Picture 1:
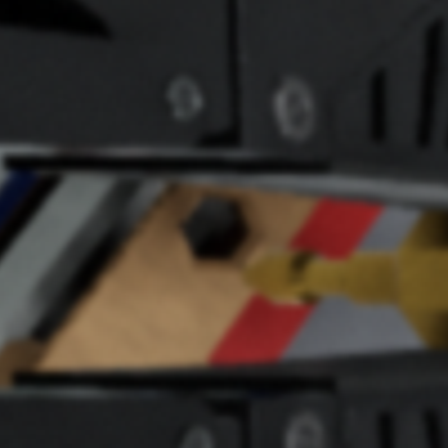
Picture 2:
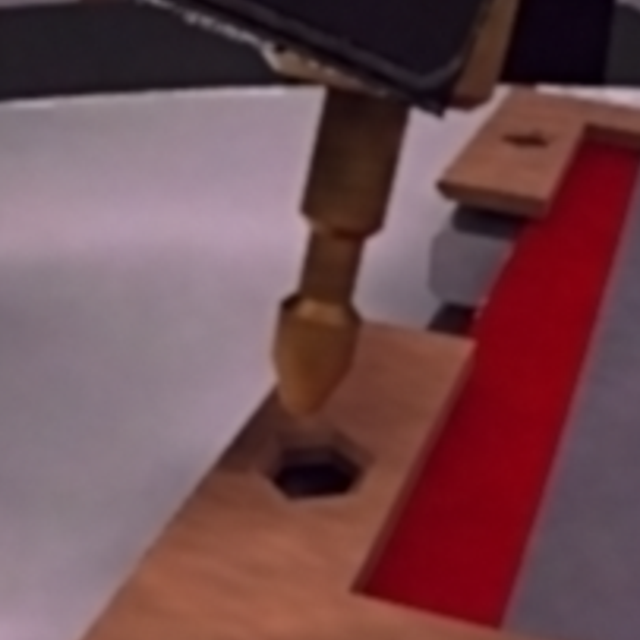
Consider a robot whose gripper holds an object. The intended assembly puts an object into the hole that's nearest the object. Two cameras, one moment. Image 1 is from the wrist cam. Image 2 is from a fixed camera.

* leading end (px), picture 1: [248, 276]
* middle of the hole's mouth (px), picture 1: [222, 231]
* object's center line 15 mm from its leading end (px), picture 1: [368, 278]
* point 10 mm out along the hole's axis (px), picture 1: [281, 250]
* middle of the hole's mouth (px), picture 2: [313, 462]
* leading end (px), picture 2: [299, 411]
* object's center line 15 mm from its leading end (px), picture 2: [343, 210]
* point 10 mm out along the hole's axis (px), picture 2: [315, 355]
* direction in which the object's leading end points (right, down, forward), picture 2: [-0.23, 0.92, 0.32]
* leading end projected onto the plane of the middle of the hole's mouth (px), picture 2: [299, 492]
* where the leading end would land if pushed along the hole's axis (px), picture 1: [203, 261]
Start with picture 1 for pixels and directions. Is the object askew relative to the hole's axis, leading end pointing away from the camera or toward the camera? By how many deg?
10° toward
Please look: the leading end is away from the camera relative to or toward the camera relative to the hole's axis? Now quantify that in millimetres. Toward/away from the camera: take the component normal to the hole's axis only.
0.7 mm toward
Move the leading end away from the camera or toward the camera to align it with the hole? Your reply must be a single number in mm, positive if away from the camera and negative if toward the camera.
+0.7
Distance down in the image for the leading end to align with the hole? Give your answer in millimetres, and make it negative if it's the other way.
-3.8
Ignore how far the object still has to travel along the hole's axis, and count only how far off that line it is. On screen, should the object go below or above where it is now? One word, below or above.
above
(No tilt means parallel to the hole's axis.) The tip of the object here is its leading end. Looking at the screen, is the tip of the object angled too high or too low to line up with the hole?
Too low
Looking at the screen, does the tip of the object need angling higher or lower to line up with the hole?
Higher
